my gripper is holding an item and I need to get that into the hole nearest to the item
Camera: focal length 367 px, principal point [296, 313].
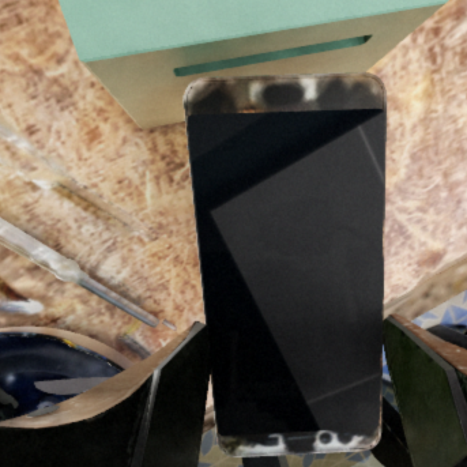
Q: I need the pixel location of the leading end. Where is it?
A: [284, 77]

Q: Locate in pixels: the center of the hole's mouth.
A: [275, 55]

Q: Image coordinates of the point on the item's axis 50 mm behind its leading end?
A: [290, 224]

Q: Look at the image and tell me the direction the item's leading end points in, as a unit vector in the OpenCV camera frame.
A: [-0.04, -0.97, -0.23]

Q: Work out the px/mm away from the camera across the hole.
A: 1.0

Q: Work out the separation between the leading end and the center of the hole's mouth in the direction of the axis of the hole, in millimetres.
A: 8.6 mm

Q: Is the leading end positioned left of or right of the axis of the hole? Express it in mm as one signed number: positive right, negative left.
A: +1.8

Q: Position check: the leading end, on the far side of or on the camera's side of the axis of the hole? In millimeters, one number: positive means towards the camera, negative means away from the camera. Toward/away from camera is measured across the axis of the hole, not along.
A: +5.3

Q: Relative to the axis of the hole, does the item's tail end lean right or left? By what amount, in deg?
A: Left, 10°

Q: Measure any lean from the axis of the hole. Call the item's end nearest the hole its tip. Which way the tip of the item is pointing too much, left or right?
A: It points too much to the right.

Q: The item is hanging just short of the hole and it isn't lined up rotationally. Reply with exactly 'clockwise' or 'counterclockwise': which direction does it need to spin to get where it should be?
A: clockwise

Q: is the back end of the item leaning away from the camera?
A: no

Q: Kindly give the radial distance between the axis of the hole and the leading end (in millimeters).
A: 5.6 mm
